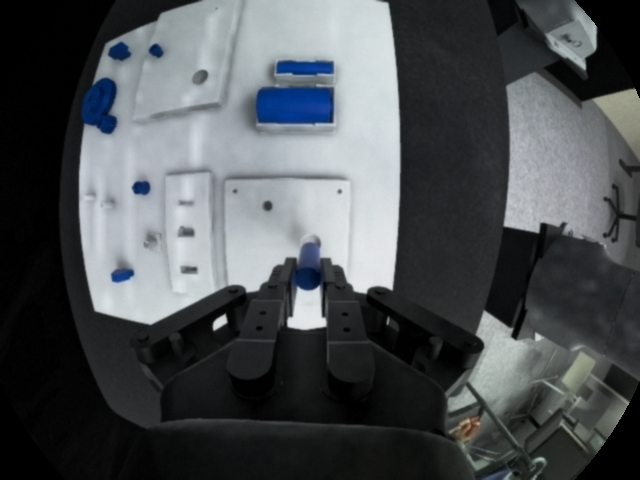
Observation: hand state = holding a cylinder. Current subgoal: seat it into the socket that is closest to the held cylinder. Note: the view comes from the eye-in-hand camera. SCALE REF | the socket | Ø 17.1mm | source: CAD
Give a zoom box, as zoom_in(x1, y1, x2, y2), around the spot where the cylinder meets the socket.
zoom_in(260, 200, 360, 300)
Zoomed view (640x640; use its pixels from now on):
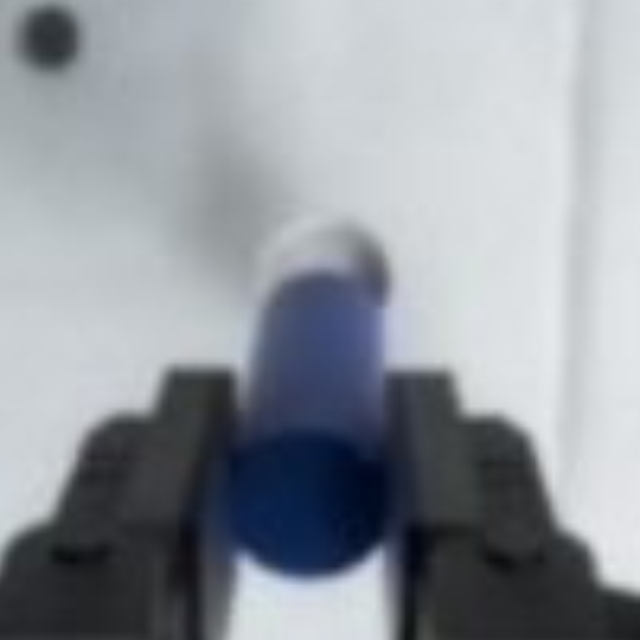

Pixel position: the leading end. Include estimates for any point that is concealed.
(320, 330)

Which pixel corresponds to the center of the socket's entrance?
(323, 279)

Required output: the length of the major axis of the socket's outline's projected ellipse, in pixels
129 px

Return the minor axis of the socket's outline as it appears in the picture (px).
125 px

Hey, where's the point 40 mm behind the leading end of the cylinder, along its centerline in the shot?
(309, 468)

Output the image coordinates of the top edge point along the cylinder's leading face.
(319, 268)

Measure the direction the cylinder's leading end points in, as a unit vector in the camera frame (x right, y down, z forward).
[-0.01, -0.30, 0.95]

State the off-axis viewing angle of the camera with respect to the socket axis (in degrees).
10.3°

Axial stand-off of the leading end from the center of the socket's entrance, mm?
Hard to tell from nearly end-on: roughly 12 to 33 mm. A look from the side would settle it.

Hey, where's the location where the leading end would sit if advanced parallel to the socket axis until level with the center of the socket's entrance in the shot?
(321, 303)

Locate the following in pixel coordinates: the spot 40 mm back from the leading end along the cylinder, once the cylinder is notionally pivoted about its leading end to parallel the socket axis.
(319, 415)

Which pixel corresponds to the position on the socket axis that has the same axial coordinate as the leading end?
(323, 304)

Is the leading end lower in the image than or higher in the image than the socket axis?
Lower

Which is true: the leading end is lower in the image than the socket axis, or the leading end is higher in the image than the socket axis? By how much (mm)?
Lower, 3.3 mm

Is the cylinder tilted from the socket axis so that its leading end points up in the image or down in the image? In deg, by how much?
Up, 8.0°

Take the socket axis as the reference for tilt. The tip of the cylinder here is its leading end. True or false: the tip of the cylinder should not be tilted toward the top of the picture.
True
